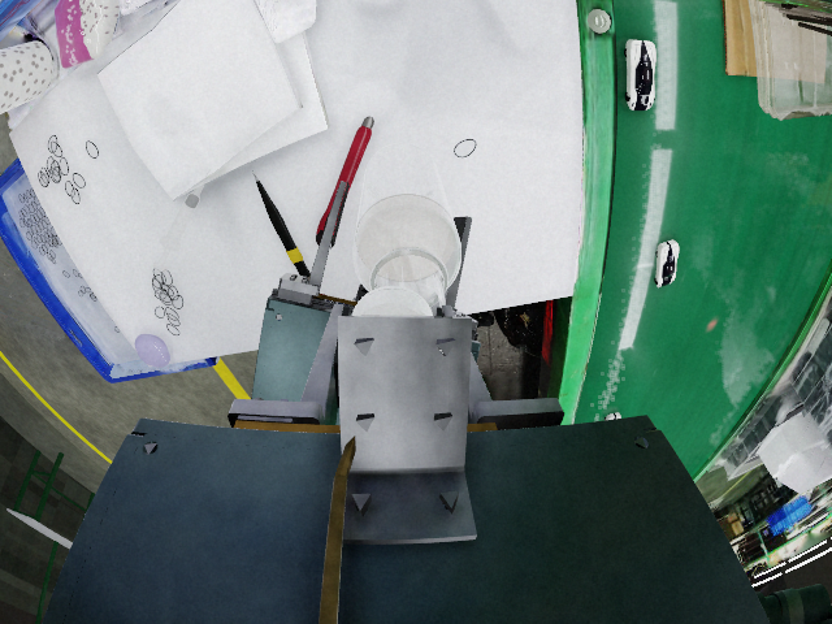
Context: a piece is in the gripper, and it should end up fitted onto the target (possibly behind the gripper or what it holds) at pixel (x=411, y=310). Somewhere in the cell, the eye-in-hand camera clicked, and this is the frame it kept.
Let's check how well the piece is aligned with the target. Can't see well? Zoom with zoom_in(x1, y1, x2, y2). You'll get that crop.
zoom_in(310, 220, 480, 390)
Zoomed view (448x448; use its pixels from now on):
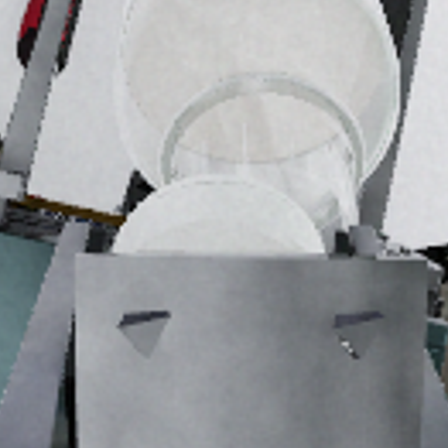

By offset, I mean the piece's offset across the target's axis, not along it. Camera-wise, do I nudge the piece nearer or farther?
nearer

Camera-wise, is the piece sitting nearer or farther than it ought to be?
farther

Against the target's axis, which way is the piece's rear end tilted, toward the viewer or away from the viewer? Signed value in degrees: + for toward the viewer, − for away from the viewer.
13.1

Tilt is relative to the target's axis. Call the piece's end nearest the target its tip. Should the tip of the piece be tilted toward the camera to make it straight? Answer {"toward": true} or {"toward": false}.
{"toward": true}
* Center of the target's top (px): [268, 237]
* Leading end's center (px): [217, 271]
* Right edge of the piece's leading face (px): [325, 265]
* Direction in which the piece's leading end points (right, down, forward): [-0.07, -0.46, 0.89]
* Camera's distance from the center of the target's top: 18.4 cm
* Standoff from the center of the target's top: 6.6 mm
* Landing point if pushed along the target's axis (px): [217, 247]
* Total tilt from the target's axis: 13.2°
